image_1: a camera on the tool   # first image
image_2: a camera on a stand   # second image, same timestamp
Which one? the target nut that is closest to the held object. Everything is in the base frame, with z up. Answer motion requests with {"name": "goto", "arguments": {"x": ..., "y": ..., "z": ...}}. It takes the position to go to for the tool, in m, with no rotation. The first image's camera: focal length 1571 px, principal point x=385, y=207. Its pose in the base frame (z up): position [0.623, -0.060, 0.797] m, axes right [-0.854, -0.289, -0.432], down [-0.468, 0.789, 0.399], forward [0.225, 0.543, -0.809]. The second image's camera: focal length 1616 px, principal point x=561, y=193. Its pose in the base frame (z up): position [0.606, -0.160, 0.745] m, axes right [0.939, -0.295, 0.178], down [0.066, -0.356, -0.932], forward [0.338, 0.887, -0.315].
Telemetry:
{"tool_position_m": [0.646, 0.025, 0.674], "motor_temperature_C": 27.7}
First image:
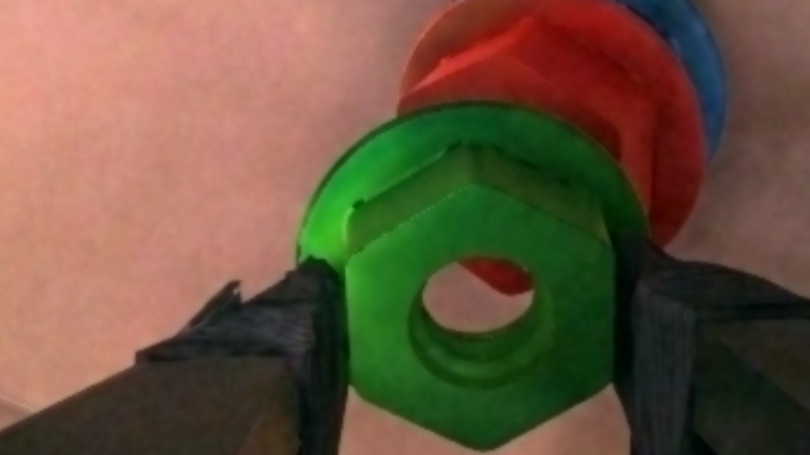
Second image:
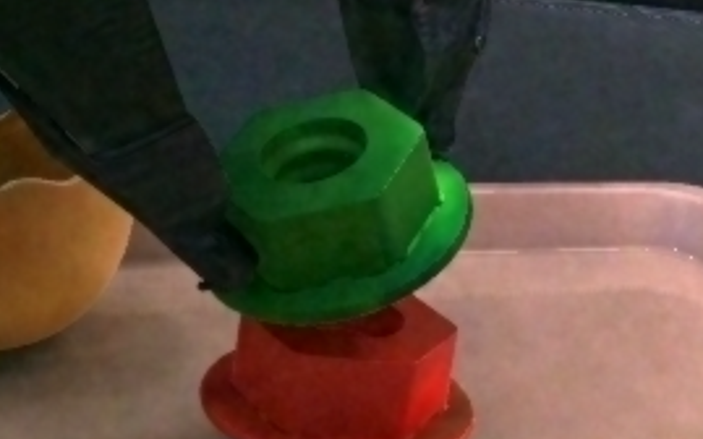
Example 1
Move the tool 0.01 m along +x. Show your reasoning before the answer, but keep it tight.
Now at [0.646, 0.025, 0.674]
Move by [0.010, 0.000, 0.000]
x: 0.646 + 0.010 = 0.656
y: 0.025 + 0.000 = 0.025
z: 0.674 + 0.000 = 0.674
Answer: {"name": "goto", "arguments": {"x": 0.656, "y": 0.025, "z": 0.674}}
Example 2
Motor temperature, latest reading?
27.7 C
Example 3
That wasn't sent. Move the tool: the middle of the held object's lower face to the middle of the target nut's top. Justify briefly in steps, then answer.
Now at [0.646, 0.025, 0.674]
Move by [0.002, -0.005, -0.008]
x: 0.646 + 0.002 = 0.648
y: 0.025 - 0.005 = 0.020
z: 0.674 - 0.008 = 0.666
Answer: {"name": "goto", "arguments": {"x": 0.648, "y": 0.020, "z": 0.666}}
